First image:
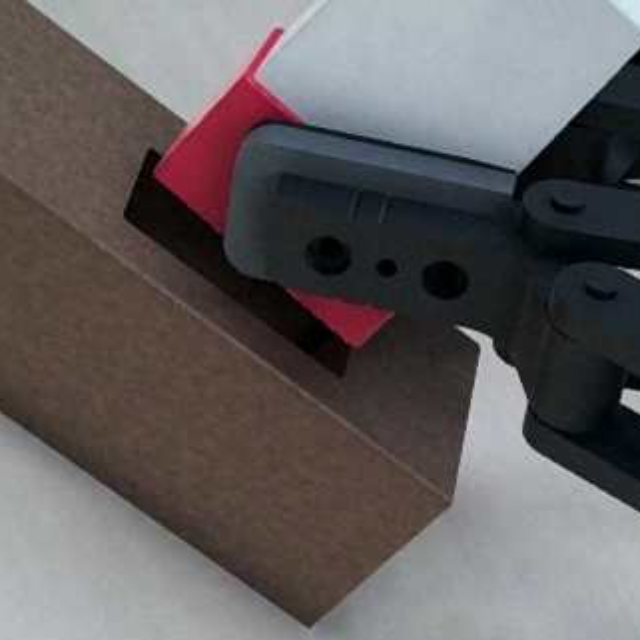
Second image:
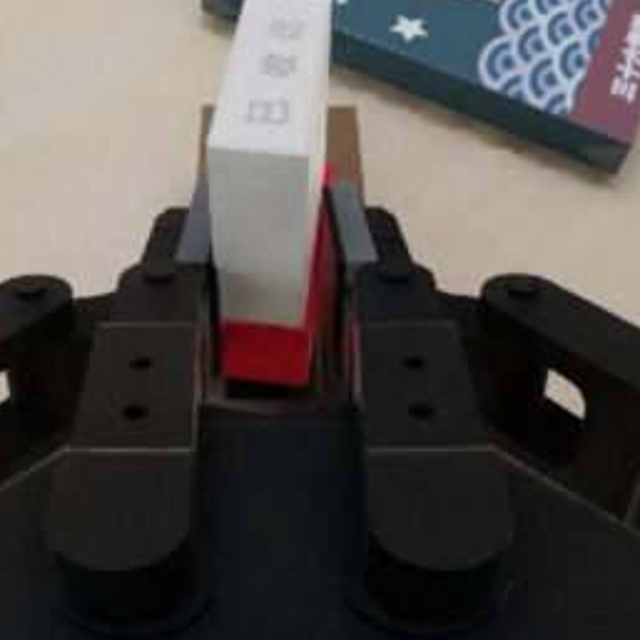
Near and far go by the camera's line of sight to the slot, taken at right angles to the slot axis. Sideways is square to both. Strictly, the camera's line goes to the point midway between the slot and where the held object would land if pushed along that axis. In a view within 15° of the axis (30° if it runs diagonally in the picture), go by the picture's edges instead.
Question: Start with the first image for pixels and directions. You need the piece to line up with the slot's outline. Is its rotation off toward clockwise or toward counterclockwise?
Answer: It's off toward clockwise.

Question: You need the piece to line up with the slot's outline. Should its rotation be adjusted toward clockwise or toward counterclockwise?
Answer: It should be adjusted toward counterclockwise.

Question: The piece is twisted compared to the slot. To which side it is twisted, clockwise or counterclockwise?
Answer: Clockwise

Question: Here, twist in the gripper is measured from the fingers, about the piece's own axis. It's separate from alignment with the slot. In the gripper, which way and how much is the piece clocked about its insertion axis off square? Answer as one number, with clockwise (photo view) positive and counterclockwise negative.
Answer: 8°

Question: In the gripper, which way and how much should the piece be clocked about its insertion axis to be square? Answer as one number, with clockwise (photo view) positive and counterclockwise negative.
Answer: -8°
